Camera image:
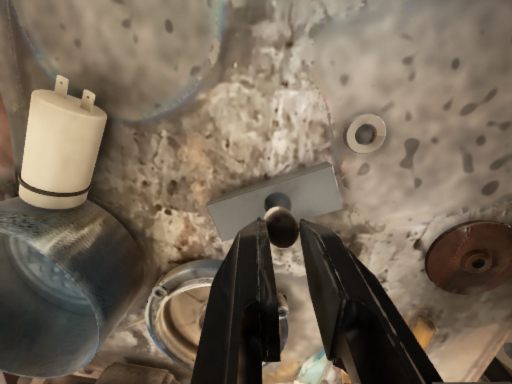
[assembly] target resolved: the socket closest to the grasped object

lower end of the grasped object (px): (278, 222)
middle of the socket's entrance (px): (277, 205)
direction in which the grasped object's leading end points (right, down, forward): [0.02, -0.14, 0.99]
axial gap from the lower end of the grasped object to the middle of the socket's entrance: 21.0 mm
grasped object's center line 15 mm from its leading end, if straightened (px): (279, 236)
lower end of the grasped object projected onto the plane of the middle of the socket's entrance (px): (278, 207)
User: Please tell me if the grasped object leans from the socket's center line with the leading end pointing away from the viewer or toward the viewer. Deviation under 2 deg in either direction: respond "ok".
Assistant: away
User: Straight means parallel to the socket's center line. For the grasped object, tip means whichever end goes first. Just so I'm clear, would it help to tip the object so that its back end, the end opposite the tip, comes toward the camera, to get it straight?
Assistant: No
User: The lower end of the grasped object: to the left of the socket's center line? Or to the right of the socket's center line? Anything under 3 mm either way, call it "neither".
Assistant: neither
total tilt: 11 deg
